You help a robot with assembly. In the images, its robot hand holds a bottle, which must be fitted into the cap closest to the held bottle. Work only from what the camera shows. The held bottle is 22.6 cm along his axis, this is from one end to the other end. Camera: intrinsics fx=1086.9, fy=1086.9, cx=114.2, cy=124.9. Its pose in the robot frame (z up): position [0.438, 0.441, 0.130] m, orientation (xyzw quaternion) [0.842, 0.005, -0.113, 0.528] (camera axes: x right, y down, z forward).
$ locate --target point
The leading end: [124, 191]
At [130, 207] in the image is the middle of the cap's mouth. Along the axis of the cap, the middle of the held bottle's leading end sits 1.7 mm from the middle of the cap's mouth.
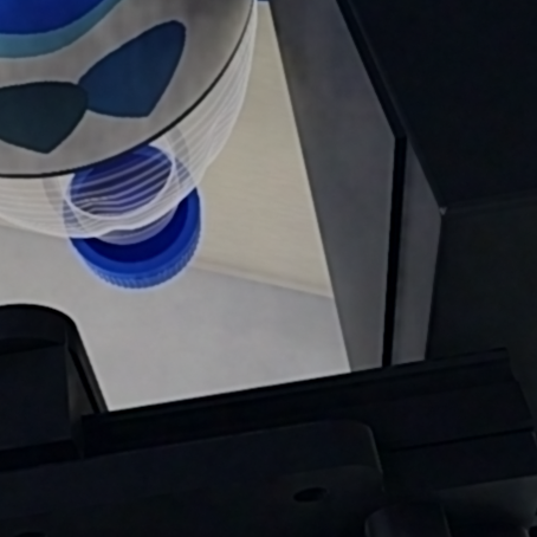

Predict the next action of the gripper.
Shift the bottle 3.5 mm toward the viewer. Then guide it straight in.
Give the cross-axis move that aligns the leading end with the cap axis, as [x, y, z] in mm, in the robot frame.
[1.7, -0.2, 3.0]
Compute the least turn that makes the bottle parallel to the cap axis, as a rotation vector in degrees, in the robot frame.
[-1, 0, -1]
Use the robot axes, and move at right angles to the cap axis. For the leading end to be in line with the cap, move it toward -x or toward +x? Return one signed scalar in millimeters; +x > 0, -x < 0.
1.7
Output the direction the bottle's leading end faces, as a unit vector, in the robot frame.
[0.01, -1.00, -0.08]
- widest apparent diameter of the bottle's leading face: 110 px
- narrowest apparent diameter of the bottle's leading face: 103 px
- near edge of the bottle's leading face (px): [142, 241]
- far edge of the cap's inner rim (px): [113, 156]
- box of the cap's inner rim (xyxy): [74, 154, 187, 262]
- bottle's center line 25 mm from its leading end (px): [109, 152]
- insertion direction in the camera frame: [0.12, 0.39, 0.91]
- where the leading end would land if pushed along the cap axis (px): [125, 193]
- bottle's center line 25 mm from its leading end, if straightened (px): [110, 150]
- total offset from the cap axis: 3.5 mm
